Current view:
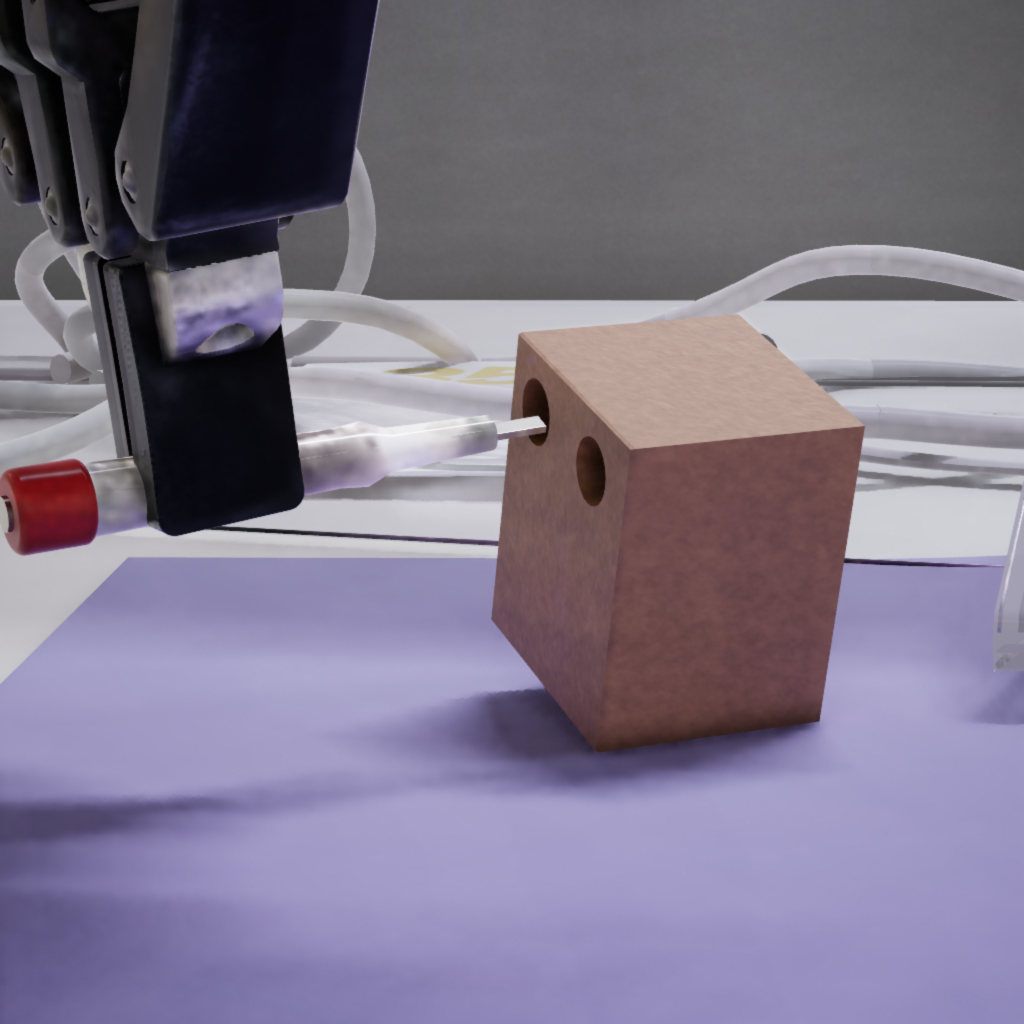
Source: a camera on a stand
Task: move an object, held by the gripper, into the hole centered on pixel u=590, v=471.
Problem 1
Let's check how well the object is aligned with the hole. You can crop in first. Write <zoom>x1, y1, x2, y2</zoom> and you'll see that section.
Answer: <zoom>300, 270, 620, 590</zoom>
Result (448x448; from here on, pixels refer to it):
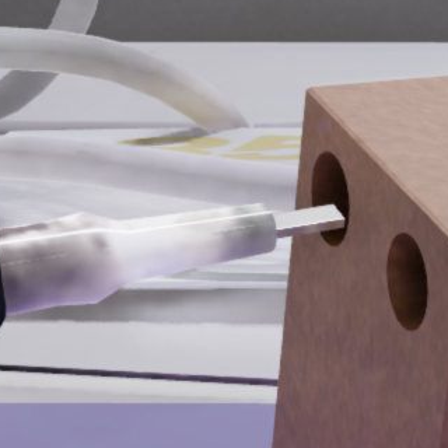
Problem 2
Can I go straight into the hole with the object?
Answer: Not yet. Tilt the object's rear end 4° up in the image and 2° away from the camera, pivoting on its leading end. Move the object 7.5 mm down in the image and 5.0 mm towards the camera. Then slide it straight in.
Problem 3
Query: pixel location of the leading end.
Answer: (338, 215)
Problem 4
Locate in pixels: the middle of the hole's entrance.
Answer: (407, 281)
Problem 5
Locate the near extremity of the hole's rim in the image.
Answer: (427, 280)
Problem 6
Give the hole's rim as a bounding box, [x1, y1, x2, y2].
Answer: [386, 232, 427, 331]
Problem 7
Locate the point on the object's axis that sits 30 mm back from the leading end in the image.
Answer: (73, 260)
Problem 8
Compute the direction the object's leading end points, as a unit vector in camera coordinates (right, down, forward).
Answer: [0.90, -0.16, 0.41]
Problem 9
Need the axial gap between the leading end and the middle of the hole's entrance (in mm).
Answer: 4.8 mm
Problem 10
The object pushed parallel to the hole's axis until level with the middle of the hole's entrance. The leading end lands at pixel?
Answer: (380, 211)
